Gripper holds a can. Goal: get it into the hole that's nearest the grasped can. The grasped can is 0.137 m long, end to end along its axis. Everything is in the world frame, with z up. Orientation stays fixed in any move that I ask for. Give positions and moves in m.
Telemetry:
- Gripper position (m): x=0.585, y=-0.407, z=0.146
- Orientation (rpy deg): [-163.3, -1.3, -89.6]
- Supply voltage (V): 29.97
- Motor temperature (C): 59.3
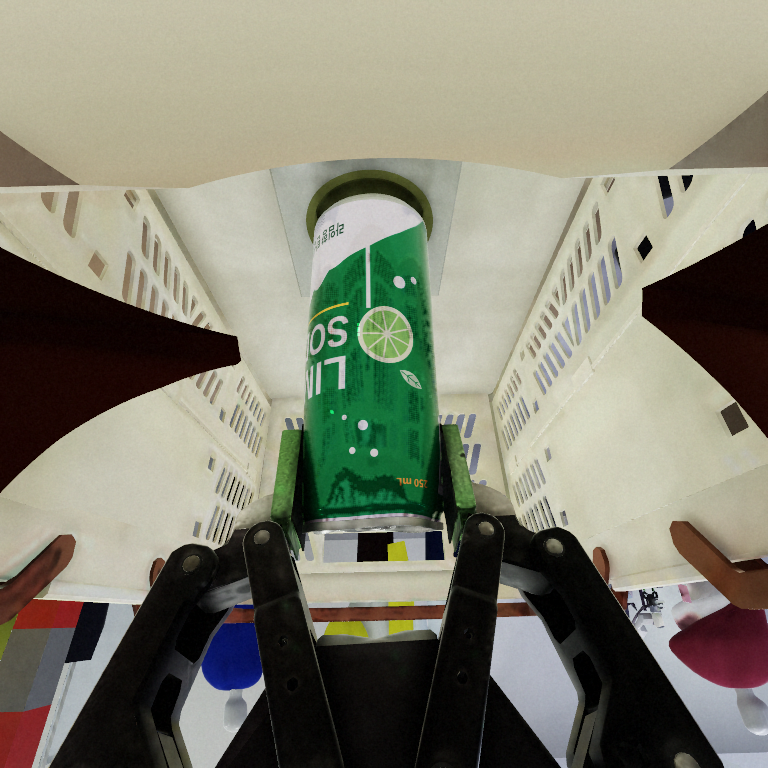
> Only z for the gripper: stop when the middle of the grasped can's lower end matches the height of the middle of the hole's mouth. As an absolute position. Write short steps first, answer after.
Now at x=0.585, y=-0.407, z=0.146
Move by x=0.000, y=0.000, z=-0.007
x: 0.585 + 0.000 = 0.585
y: -0.407 + 0.000 = -0.407
z: 0.146 - 0.007 = 0.139
Answer: x=0.585, y=-0.407, z=0.139
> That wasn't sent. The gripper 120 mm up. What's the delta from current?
x=0.000, y=0.000, z=0.120
